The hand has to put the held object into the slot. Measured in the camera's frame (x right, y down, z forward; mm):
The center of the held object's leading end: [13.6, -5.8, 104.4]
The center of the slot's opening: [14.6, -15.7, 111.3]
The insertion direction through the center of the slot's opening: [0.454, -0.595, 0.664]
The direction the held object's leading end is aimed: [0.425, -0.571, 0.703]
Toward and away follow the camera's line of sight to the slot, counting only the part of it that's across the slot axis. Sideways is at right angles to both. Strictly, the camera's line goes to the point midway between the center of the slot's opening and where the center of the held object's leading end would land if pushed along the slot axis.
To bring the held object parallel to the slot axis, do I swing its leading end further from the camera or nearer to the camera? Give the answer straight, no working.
Nearer

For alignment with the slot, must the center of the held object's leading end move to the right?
No

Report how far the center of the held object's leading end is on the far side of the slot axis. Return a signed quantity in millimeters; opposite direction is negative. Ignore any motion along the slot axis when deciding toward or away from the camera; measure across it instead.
+1

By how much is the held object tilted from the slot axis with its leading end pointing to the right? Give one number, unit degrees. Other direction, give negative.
-1
